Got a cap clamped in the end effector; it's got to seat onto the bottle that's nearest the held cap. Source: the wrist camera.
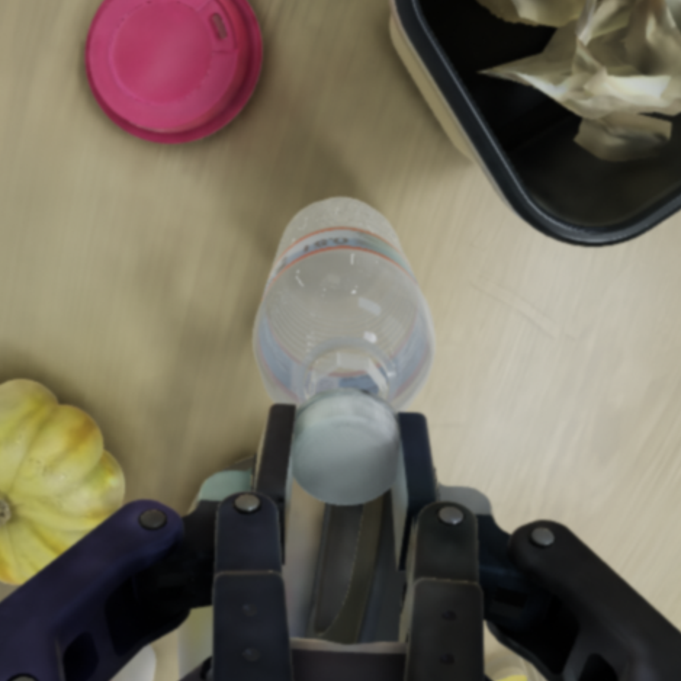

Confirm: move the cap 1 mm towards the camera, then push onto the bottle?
Not yet. That move goes the wrong way. Swing the cap's tail end 7° towards the camera, pivoting on its leading end. Move the cap 1 mm away from the camera. Then slide it straight on.
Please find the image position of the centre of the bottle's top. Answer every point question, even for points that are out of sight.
(347, 399)
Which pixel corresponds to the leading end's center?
(345, 435)
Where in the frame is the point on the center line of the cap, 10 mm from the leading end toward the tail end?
(345, 458)
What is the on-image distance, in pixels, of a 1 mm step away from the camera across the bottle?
3.1
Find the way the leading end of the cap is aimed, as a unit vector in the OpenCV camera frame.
[0.00, -0.40, 0.92]
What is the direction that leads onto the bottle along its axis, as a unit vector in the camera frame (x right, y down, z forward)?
[-0.02, -0.29, 0.96]
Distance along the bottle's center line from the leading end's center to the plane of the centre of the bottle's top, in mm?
25 mm
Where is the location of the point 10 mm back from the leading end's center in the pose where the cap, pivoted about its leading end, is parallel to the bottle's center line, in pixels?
(346, 454)
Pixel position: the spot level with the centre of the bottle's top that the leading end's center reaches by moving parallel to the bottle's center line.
(343, 395)
